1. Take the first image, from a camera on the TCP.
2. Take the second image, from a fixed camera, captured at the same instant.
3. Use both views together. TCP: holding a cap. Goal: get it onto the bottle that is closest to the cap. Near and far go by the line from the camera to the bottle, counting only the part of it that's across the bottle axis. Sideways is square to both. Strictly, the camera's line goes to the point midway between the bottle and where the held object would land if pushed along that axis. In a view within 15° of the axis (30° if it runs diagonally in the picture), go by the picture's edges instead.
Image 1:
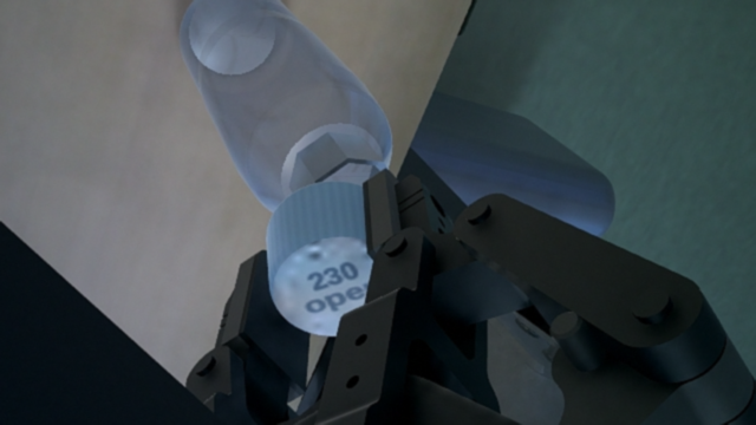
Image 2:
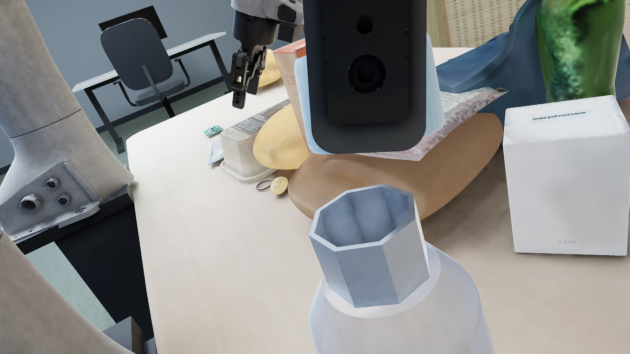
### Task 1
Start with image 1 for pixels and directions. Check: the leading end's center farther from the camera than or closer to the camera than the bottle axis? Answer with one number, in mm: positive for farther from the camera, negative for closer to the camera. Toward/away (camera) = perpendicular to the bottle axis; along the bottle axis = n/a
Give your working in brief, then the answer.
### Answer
Image 1: leading end at (331, 233), bottle at (354, 202)
Image 2: leading end at (375, 136), bottle at (361, 214)
Let g be the gap along the axis, d the offset away from image 1's camera, and s the offset to the right in image 1
s ≈ -9.9 mm
In image 1 it looks 3.2 mm out along the axis: 0.57 g + 0.82 d + 0.03 s = 3.2
In image 2 it looks 17.5 mm out along the axis: 0.84 g + 0.14 d - 0.52 s = 17.5
Solving: g = 15.8 mm, d = -6.7 mm
So: -6.7
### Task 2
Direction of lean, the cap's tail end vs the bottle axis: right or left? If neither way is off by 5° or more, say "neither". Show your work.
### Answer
Leading end at (331, 233)
20 mm back along its center line: (337, 282)
If it were straight, that would be at (357, 274)
The difference has a component of 21.0 px left
At about 4.16 px/mm, that's 21.0 / 4.16 = 5.0 mm
Its tail end leans asin(5.0 / 20) = 14° that way, so its leading end points right
So: Left
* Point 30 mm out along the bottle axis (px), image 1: (394, 257)
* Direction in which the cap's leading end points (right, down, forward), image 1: [-0.12, -0.58, 0.81]
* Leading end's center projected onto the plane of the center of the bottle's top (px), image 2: (389, 189)
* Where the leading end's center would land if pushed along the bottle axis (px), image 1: (314, 204)
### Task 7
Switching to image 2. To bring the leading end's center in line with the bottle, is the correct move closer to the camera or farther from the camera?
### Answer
Closer
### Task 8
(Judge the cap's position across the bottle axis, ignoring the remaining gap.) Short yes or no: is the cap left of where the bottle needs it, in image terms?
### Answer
No
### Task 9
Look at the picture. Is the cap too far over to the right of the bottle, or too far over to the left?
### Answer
right
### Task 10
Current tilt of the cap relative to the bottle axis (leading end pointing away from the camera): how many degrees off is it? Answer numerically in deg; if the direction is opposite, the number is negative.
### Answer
-14
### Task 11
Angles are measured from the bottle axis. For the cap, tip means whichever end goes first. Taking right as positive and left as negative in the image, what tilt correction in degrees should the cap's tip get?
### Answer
5°
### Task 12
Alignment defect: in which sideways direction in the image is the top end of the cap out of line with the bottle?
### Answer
Right
